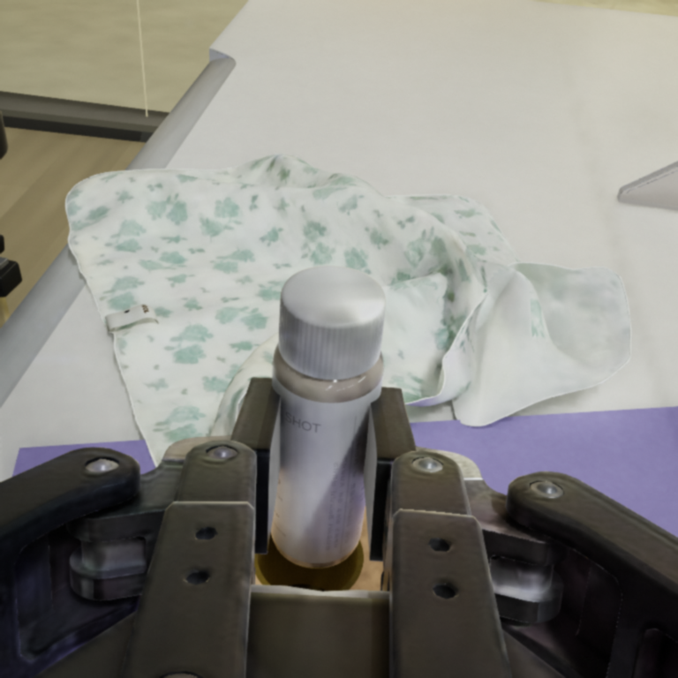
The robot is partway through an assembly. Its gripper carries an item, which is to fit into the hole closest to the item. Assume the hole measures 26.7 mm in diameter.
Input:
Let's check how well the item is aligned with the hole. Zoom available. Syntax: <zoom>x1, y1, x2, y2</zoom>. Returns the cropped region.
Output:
<zoom>130, 270, 530, 670</zoom>
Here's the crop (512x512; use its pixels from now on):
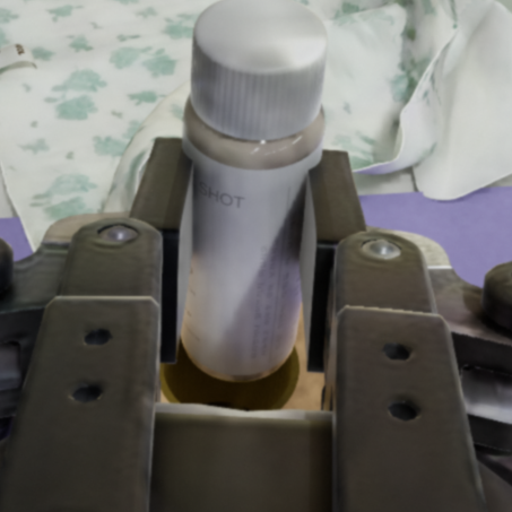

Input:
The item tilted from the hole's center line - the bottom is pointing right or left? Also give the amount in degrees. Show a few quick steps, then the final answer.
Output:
Bottom at (238, 336)
50 mm back along its center line: (251, 159)
If it were straight, that would be at (254, 157)
The difference has a component of 2.6 px left
At about 5.77 px/mm, that's 2.6 / 5.77 = 0.5 mm
Its top leans asin(0.5 / 50) = 1° that way, so its bottom points right
Final answer: Right, 1°

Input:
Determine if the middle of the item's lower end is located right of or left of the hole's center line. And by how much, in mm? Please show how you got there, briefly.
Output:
Bottom at (238, 336), hole at (227, 363)
Gap along the axis ≈ 5.2 mm
Pushed straight in, it lands at (236, 351)
Its miss has a component of 7.8 px right
Scale that way ≈ 4.8 px/mm
Offset = 7.8 / 4.8 = 1.6 mm
Final answer: Right, 1.6 mm

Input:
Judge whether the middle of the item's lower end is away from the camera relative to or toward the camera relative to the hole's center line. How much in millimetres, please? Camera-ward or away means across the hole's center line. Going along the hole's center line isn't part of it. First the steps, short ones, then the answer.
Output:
Bottom at (238, 336), hole at (227, 363)
Gap along the axis ≈ 5.2 mm
Pushed straight in, it lands at (236, 351)
Its miss has a component of 12.3 px away from the camera
Scale that way ≈ 4.04 px/mm
Offset = 12.3 / 4.04 = 3.0 mm
Final answer: Away, 3.0 mm

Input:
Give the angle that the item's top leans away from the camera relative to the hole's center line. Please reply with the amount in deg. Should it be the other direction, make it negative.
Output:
-1

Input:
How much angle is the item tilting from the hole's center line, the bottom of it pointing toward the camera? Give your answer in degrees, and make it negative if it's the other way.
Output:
-1
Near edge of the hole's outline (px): (222, 420)
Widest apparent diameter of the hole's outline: 129 px
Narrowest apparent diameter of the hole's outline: 109 px
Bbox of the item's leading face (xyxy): [181, 291, 294, 385]
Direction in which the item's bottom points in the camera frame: [-0.07, 0.78, 0.63]
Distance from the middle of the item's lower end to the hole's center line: 3.4 mm
